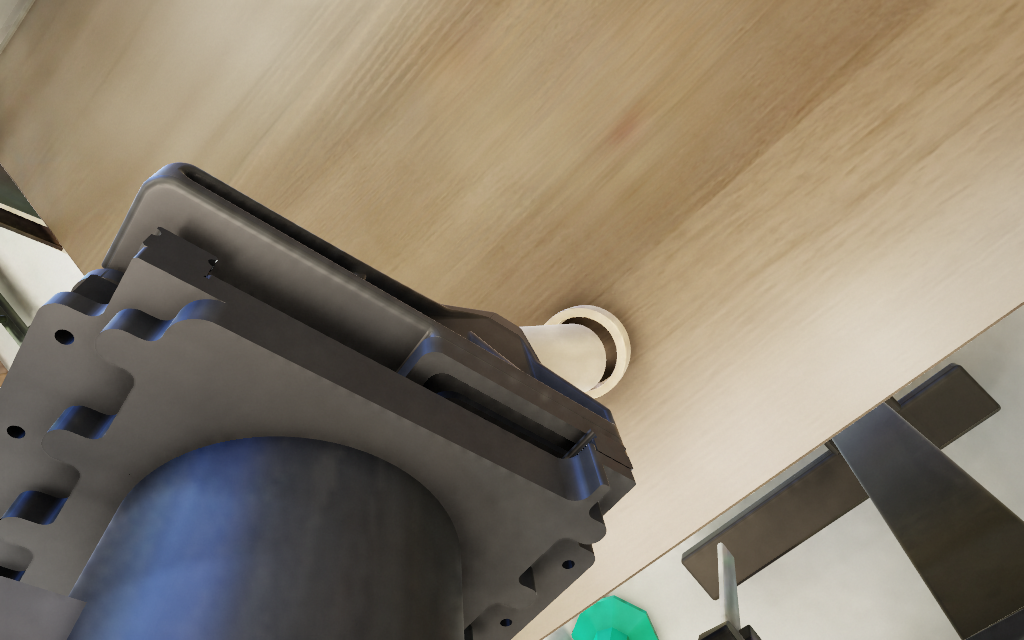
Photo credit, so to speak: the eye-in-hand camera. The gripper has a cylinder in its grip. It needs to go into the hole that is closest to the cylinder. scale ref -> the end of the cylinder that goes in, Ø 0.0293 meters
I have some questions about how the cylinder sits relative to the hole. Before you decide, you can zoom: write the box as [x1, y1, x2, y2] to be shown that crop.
[510, 280, 640, 410]
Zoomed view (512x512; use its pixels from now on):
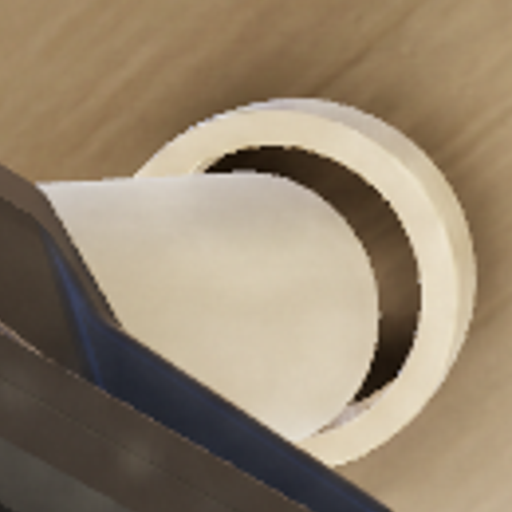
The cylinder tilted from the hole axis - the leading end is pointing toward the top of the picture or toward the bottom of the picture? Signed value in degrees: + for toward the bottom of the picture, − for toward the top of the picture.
4
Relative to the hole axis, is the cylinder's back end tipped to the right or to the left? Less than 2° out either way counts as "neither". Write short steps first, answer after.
Leading end at (249, 309)
20 mm back along its center line: (170, 324)
If it were straight, that would be at (207, 342)
The difference has a component of 37.7 px to the left
At about 9.88 px/mm, that's 37.7 / 9.88 = 3.8 mm
Its back end leans asin(3.8 / 20) = 11° that way, so its leading end points to the right
Final answer: Left
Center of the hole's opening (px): (274, 292)
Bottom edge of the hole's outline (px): (272, 438)
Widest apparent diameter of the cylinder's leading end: 277 px
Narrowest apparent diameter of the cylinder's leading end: 253 px
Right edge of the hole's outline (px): (422, 300)
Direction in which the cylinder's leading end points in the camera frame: [0.48, -0.02, 0.88]
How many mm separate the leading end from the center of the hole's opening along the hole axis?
Hard to tell from nearly end-on: about 0 to 26 mm. A look from the side would settle it.
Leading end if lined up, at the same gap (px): (251, 310)
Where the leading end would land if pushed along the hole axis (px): (272, 292)
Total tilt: 12°
